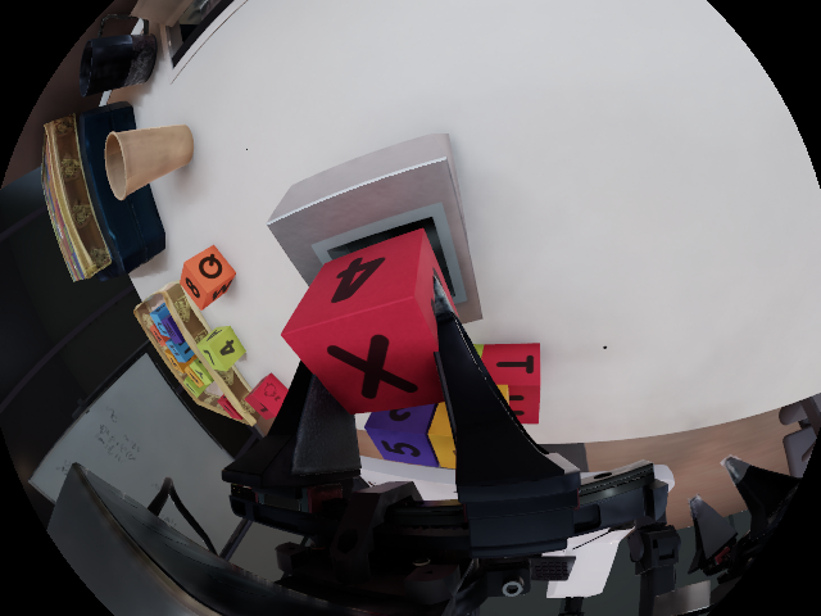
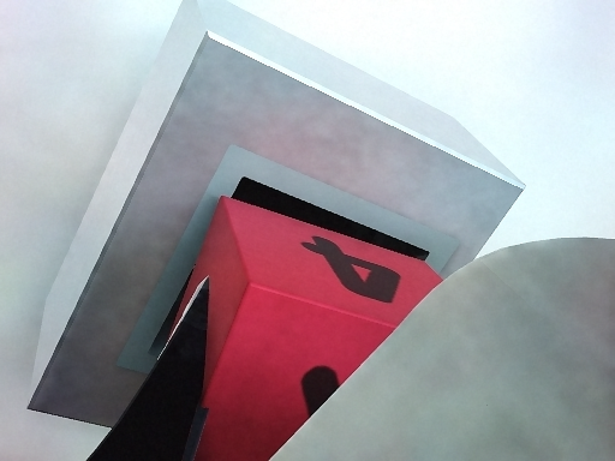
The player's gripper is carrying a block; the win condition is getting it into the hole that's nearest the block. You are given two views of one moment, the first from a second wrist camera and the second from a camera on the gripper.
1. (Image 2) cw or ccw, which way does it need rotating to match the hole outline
cw
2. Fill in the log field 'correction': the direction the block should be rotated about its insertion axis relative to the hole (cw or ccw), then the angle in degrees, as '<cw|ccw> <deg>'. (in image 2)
cw 5
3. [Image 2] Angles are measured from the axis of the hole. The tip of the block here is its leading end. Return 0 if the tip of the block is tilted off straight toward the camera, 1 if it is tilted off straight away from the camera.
1
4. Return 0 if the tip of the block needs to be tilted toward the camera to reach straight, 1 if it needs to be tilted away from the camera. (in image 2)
0
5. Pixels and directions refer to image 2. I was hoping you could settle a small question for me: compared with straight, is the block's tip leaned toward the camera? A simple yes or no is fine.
No
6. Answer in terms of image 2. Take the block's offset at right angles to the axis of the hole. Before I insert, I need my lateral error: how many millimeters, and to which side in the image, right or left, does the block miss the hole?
2.3 mm, left
